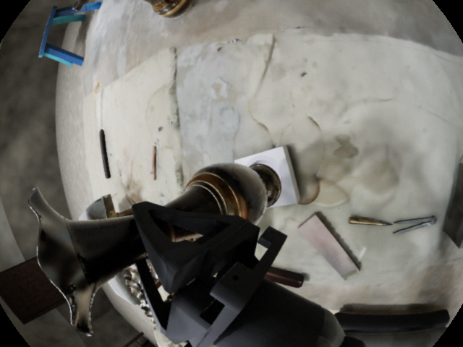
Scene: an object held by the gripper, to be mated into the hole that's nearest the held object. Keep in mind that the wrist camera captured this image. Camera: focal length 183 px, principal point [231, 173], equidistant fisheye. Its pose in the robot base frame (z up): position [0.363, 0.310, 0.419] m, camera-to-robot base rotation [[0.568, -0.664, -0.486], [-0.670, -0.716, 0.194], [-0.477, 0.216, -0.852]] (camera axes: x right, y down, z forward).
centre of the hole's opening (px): [263, 177]
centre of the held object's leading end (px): [260, 185]
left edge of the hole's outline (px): [247, 175]
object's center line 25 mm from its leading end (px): [254, 188]
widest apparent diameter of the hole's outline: 36 px
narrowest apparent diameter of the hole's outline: 32 px
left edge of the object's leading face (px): [241, 182]
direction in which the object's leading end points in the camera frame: [0.54, -0.12, 0.83]
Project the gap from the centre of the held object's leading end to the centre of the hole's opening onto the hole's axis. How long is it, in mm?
Unclear at this size: roughly 73 to 116 mm. A closer look would help.
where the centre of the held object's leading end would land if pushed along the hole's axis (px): [275, 173]
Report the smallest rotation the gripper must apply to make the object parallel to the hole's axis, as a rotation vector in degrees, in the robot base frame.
[7, -1, 0]
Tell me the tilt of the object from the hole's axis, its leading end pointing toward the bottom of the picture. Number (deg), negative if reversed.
5
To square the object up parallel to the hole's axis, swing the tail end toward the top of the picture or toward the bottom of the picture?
down
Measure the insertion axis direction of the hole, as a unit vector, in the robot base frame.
[0.00, 0.00, -1.00]
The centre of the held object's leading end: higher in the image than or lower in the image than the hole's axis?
higher
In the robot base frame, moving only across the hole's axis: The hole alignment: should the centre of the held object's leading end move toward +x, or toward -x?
-x
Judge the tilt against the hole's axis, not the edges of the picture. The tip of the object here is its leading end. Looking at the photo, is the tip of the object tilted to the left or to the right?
To the right.
